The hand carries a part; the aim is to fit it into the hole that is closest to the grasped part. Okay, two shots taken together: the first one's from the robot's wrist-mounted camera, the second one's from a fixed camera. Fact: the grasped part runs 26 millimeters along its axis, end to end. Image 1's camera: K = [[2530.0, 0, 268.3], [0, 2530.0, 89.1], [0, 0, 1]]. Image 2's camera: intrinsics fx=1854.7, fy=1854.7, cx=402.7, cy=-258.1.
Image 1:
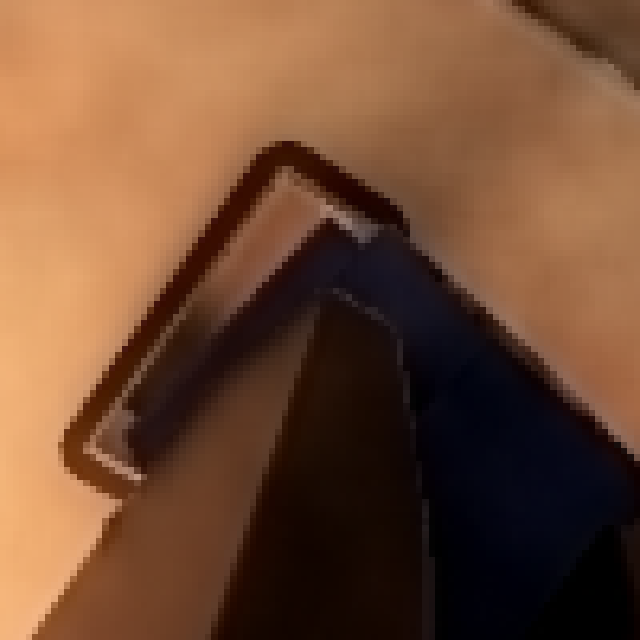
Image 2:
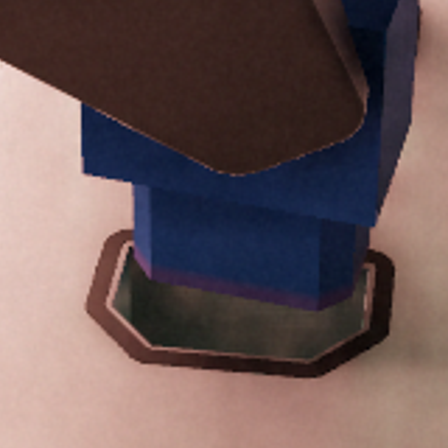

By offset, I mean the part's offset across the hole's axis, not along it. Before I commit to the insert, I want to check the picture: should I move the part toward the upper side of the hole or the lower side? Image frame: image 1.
Move it toward the lower side in the picture.
